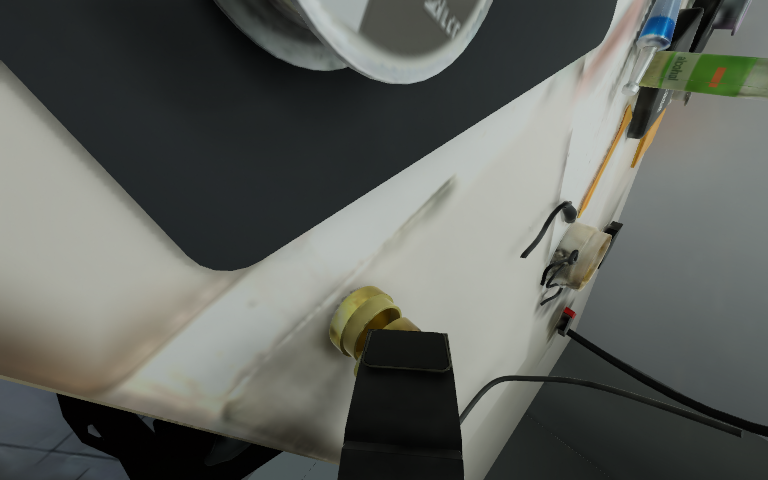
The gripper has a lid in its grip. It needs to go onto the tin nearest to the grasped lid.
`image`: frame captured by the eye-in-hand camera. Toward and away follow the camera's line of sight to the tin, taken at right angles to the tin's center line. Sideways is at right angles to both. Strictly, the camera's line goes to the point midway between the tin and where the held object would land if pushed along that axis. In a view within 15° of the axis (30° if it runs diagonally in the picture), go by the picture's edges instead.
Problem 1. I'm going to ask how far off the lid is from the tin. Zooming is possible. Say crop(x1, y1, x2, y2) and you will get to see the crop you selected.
crop(300, 270, 430, 400)
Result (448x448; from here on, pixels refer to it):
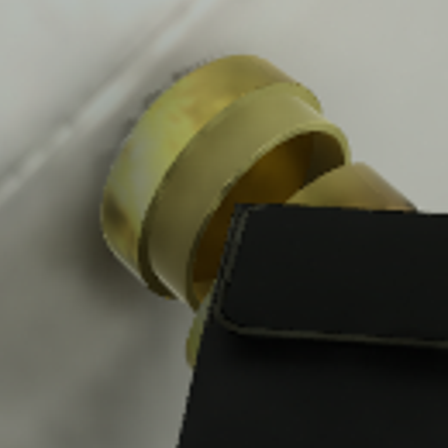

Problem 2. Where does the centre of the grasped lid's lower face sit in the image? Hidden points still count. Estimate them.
(287, 268)

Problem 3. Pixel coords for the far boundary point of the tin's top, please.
(311, 256)

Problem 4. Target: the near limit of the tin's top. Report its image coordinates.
(228, 182)

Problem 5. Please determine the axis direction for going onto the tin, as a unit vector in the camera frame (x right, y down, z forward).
[-0.69, -0.40, 0.60]

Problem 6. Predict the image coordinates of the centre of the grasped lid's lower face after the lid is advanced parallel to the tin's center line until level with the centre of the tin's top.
(257, 243)

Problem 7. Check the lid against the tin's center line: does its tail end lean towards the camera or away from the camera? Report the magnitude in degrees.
7 degrees away

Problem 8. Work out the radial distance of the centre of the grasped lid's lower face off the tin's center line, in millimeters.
3.0

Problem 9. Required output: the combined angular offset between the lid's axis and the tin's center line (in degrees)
8
